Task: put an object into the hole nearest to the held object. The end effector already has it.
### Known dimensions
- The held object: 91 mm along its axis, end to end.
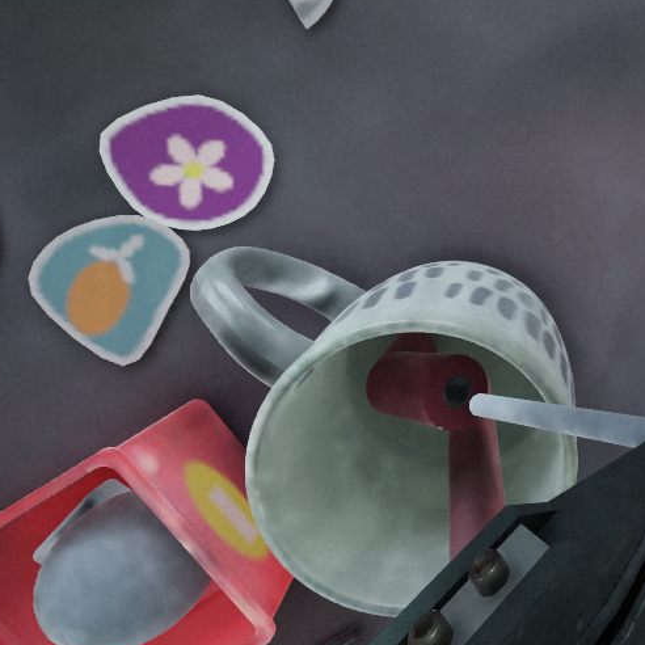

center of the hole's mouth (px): (457, 391)
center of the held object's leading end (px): (477, 404)
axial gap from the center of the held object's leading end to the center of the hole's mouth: 0.0168 m
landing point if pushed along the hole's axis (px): (448, 399)
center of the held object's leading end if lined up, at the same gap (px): (486, 395)
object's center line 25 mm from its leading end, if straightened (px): (530, 412)

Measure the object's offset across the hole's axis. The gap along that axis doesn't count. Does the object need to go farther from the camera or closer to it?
Farther from the camera, by 2.6 mm.

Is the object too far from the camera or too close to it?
Too close to the camera, by 2.6 mm.

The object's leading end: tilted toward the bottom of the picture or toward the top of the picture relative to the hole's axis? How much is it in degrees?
0°

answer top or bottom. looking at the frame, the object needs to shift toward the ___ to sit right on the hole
top

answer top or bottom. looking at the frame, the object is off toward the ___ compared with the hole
bottom
